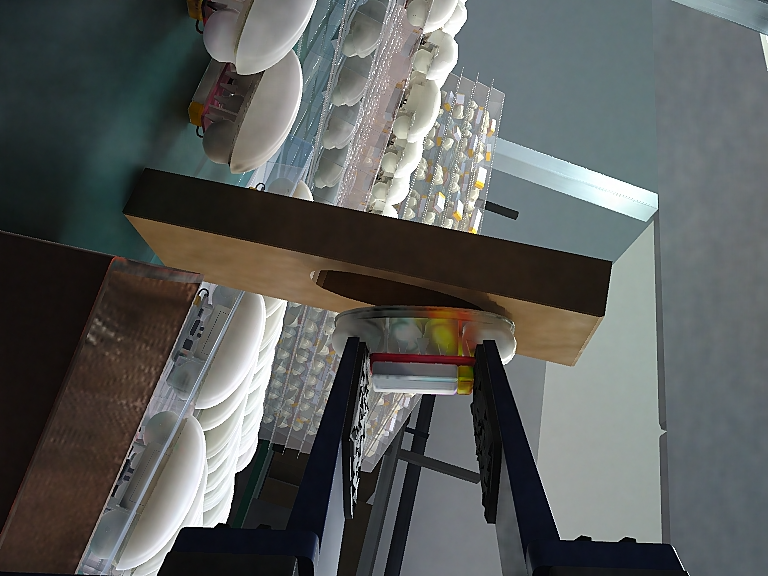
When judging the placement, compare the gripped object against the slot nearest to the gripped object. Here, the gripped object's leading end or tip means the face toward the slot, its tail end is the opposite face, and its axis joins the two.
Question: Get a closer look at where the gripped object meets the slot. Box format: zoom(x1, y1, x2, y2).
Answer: zoom(220, 150, 600, 530)
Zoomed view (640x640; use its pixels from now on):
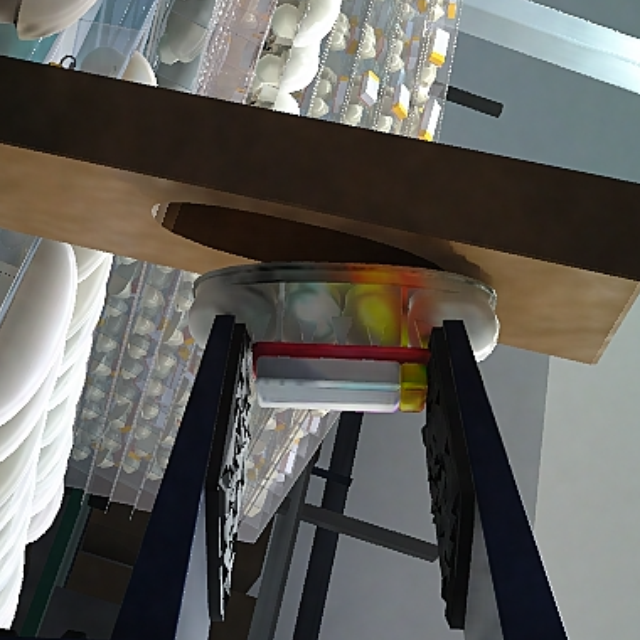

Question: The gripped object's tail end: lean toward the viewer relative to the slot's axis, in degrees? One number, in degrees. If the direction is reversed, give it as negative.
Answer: 14.3

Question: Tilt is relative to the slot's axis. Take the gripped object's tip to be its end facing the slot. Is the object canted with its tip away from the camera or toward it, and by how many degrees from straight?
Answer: Tip away from the camera, 14.3°

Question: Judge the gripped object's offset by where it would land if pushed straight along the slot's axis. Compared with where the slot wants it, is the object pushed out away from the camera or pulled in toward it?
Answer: Pulled in

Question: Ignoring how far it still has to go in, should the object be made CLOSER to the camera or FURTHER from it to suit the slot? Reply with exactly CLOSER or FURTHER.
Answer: FURTHER

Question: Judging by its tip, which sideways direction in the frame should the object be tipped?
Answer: Right
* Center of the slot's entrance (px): (296, 247)
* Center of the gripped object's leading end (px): (343, 294)
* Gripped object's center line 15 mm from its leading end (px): (340, 360)
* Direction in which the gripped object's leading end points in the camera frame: [0.07, -0.78, 0.62]
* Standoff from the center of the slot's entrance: 8.9 mm
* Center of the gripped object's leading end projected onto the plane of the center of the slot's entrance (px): (353, 254)
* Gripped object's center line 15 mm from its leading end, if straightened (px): (324, 365)
